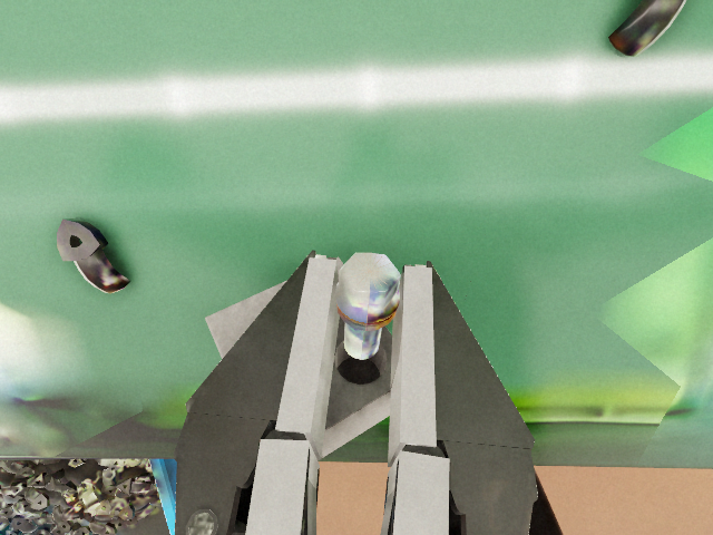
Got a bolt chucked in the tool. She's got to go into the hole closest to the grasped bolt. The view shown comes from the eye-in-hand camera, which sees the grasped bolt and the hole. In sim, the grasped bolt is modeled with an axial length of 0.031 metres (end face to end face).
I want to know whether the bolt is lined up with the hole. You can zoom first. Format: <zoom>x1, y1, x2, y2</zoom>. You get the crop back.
<zoom>280, 250, 470, 440</zoom>
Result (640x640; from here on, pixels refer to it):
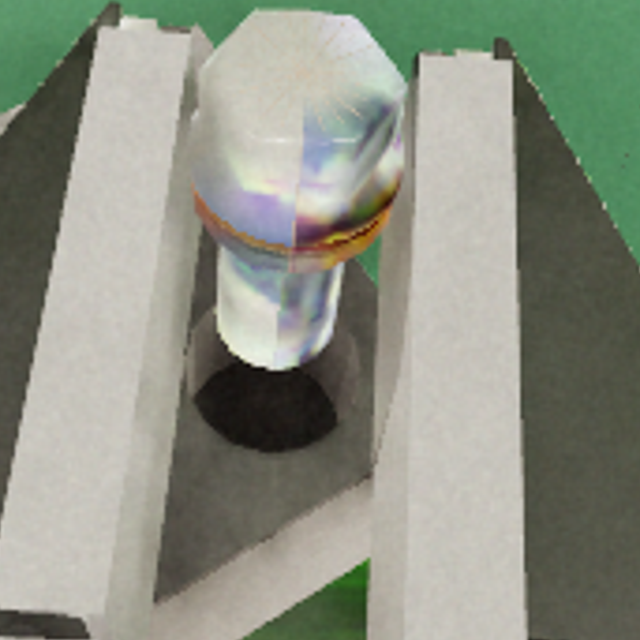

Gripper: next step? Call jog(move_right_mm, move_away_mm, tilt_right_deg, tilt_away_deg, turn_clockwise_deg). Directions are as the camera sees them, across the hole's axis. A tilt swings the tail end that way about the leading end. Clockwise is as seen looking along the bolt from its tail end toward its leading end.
jog(0.4, 0.3, 1, -9, 0)

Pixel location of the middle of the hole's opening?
(272, 365)

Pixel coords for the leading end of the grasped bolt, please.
(274, 322)

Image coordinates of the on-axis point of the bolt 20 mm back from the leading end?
(291, 173)

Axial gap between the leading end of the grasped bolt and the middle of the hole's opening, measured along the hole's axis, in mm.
10.5 mm

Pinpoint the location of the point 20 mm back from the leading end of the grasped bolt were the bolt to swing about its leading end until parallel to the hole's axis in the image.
(291, 211)

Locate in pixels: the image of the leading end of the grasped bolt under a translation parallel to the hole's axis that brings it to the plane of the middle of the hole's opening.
(268, 367)

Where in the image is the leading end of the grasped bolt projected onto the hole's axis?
(279, 319)
